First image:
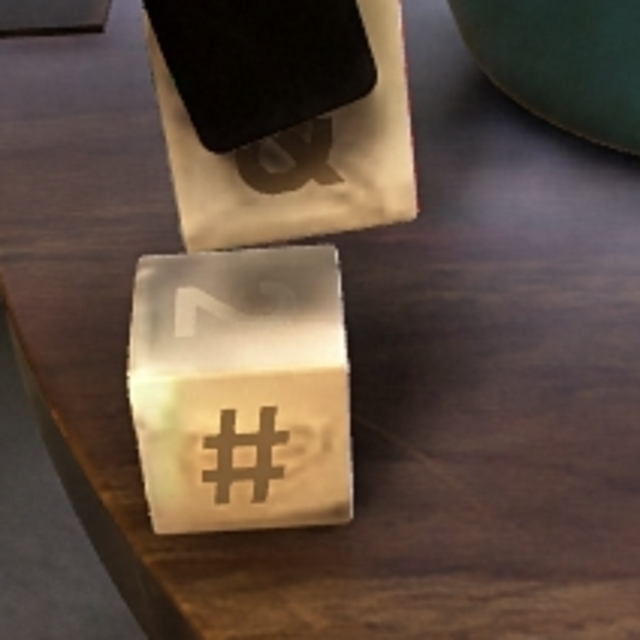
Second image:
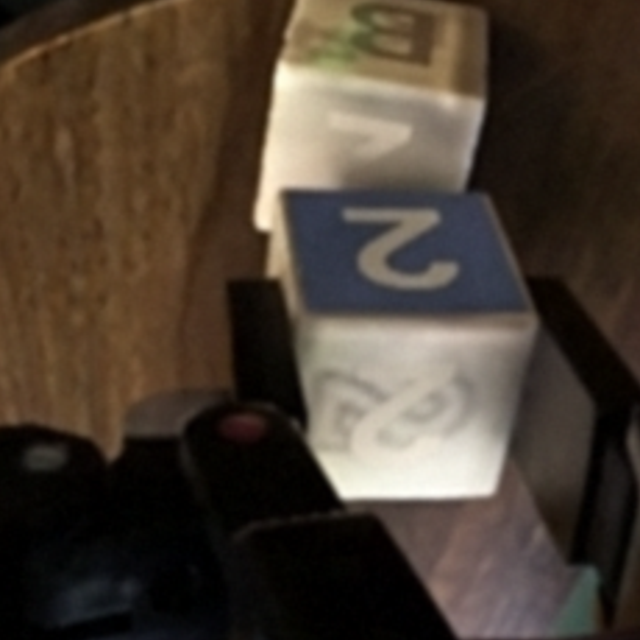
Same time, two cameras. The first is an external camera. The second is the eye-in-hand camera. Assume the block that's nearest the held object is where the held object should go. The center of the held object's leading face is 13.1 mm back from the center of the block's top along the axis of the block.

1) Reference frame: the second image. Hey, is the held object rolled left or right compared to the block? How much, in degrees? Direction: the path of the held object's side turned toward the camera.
left, 3 degrees

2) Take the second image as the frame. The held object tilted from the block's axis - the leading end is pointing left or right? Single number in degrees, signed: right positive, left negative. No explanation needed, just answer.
-13

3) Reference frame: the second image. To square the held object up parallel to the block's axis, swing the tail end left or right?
left

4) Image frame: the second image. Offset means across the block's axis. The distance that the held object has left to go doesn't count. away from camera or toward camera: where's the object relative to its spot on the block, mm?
away from camera, 9.2 mm

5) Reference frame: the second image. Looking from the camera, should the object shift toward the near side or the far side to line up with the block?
Near side

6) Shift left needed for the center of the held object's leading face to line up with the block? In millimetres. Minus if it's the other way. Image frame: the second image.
3.0

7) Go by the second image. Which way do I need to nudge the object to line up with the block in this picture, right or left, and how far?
Left, 3.0 mm

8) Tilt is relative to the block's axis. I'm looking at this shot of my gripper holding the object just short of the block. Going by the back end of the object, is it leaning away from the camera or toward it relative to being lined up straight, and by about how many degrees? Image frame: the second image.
Toward the camera, 4°

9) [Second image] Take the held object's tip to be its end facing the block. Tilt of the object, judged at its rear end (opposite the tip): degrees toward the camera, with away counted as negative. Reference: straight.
4°

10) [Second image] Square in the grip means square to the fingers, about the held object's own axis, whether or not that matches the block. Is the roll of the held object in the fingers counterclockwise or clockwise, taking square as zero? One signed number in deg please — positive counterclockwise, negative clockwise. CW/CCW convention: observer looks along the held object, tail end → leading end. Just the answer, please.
-1
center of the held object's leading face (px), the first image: [294, 203]
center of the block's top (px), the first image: [236, 305]
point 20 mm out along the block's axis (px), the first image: [223, 174]
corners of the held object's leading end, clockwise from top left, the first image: [186, 187], [392, 155], [420, 222], [184, 258]
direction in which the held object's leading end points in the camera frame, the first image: [0.14, 0.83, 0.54]
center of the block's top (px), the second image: [364, 168]
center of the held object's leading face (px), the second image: [369, 276]
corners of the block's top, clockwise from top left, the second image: [277, 61], [486, 100], [444, 267], [252, 230]
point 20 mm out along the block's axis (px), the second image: [351, 251]
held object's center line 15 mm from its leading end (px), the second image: [386, 342]
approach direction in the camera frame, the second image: [0.23, -0.50, 0.84]
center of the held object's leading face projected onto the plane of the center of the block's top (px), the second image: [377, 222]
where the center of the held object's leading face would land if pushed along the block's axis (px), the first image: [299, 287]
